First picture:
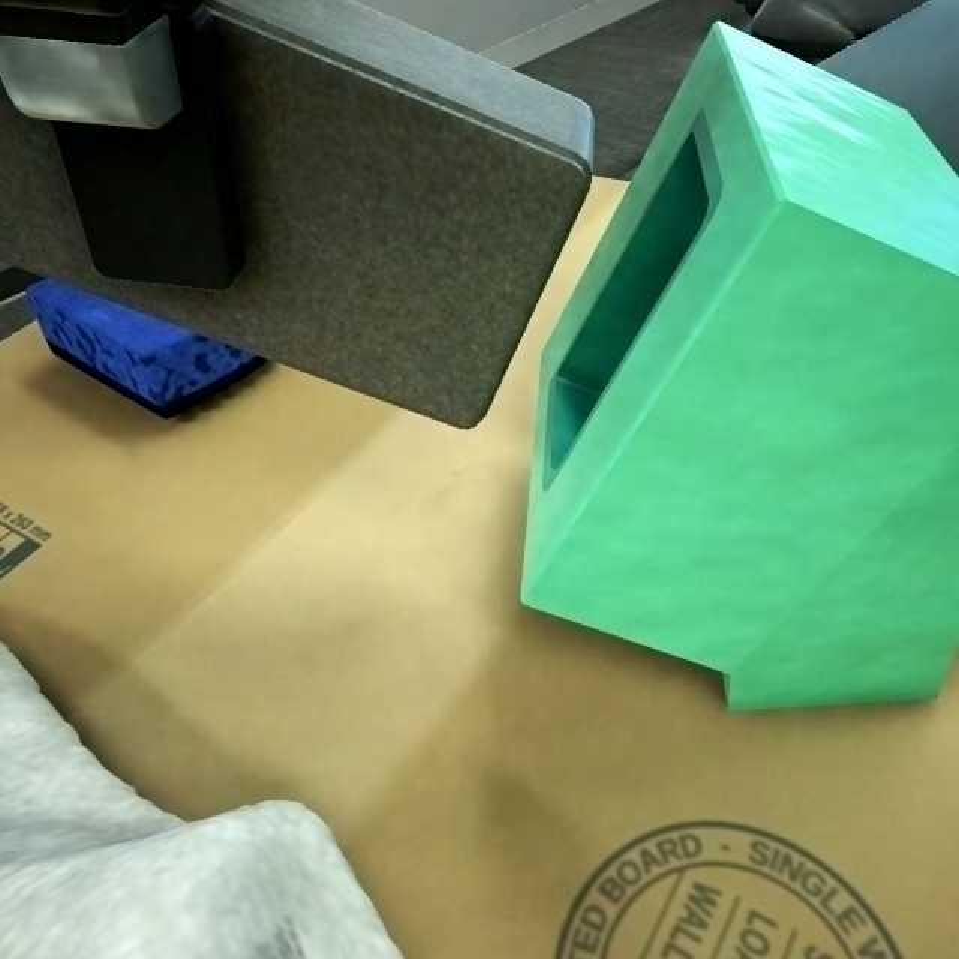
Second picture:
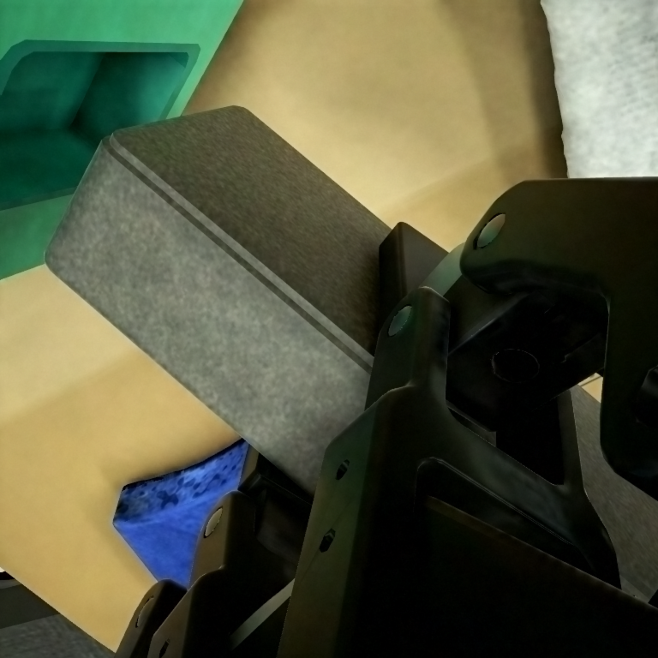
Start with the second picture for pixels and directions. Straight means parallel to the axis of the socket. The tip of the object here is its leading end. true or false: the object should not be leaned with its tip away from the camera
false
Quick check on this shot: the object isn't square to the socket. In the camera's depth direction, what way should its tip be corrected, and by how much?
Away from the camera, 2°
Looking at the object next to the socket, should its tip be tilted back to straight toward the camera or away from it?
Its tip should be tilted back away from the camera.
